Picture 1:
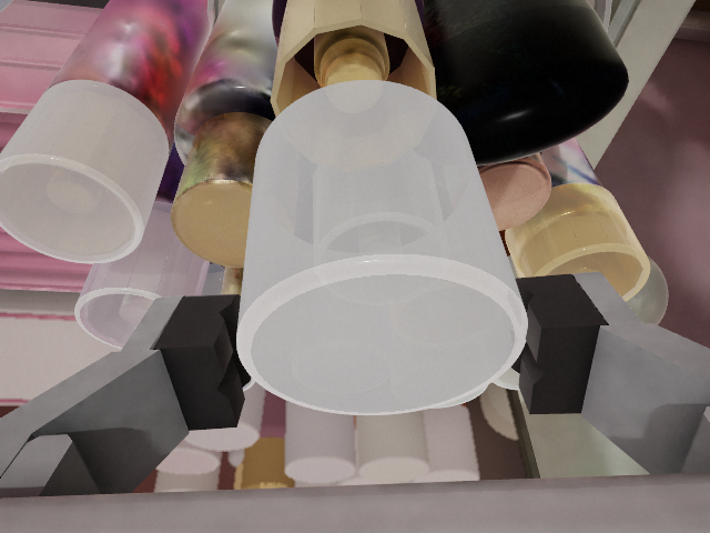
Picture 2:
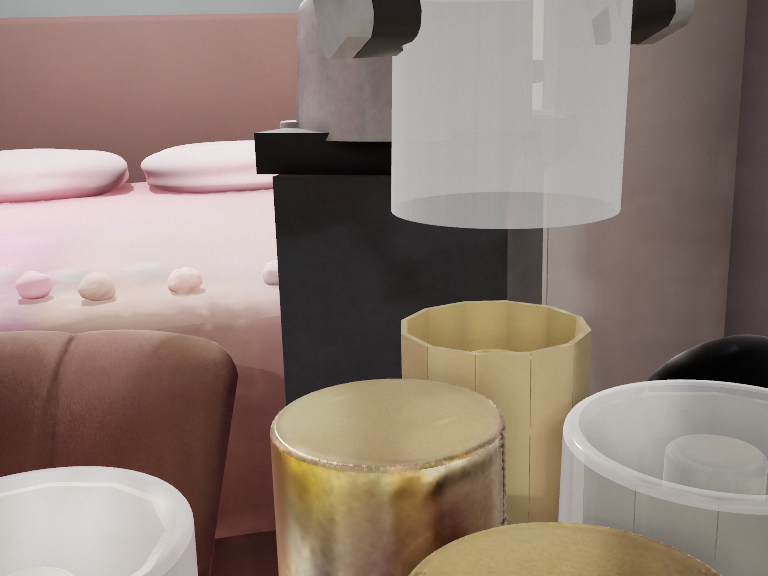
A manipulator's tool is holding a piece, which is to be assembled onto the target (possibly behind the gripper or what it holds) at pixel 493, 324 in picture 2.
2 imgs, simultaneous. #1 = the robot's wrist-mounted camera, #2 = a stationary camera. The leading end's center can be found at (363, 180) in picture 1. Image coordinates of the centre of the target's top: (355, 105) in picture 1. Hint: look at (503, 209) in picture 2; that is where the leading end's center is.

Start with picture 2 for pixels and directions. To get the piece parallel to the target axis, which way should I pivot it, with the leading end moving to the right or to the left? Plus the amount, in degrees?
0.8° right
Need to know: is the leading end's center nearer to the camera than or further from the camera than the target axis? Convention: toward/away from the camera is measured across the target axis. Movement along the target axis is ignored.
nearer
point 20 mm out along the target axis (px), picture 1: (357, 151)
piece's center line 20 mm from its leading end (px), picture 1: (369, 244)
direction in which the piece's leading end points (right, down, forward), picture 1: [-0.04, -0.76, 0.65]
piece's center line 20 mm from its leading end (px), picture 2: (505, 115)
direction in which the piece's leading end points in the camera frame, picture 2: [0.02, 0.97, 0.25]
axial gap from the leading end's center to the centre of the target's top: 26.8 mm
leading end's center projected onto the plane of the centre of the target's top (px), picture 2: (503, 327)
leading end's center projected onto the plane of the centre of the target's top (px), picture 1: (358, 115)
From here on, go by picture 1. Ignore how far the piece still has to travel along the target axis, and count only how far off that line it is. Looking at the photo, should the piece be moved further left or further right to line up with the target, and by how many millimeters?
Further left, 0.8 mm
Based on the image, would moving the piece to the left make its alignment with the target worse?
No
